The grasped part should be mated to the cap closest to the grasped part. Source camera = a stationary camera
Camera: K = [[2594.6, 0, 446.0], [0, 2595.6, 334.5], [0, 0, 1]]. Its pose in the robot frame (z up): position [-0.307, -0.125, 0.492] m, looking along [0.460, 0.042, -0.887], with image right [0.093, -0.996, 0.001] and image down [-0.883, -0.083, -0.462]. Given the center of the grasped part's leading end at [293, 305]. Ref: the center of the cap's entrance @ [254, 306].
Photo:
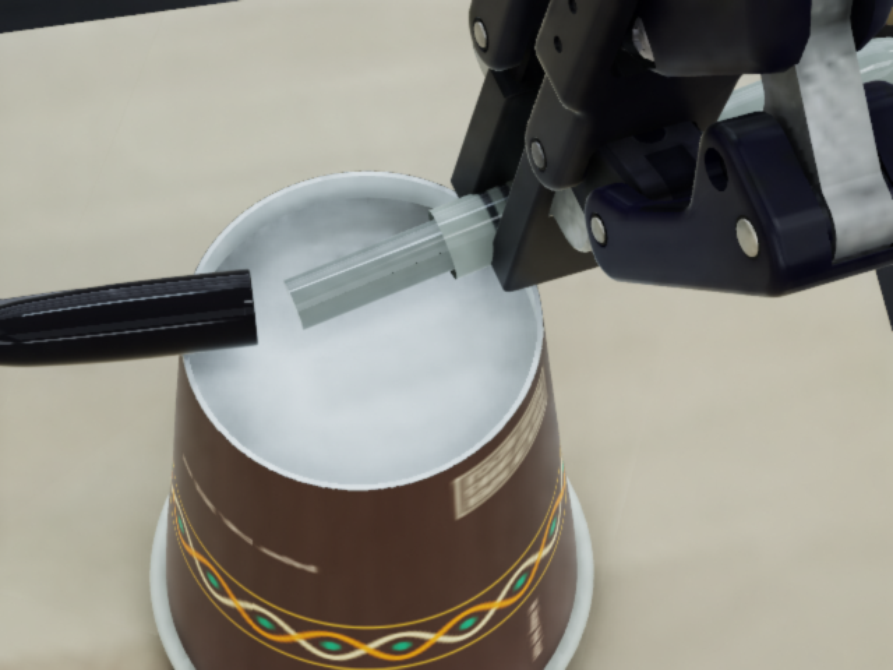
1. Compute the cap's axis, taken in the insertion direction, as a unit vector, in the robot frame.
[-0.23, 0.97, 0.01]
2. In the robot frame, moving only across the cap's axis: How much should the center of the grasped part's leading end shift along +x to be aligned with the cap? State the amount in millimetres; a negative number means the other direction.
-0.3
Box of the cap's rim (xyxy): [250, 276, 258, 338]
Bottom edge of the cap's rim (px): [258, 338]
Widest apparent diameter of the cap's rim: 63 px
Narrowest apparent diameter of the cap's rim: 1 px
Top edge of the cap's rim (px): [250, 275]
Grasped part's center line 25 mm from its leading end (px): [432, 249]
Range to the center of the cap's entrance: 42.9 cm
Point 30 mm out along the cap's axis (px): [434, 286]
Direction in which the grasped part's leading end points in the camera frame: [-0.92, 0.38, -0.10]
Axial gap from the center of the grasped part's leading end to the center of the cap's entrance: 6.5 mm
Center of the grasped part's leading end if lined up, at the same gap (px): [293, 302]
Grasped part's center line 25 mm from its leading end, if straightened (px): [442, 288]
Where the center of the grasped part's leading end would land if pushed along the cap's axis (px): [254, 310]
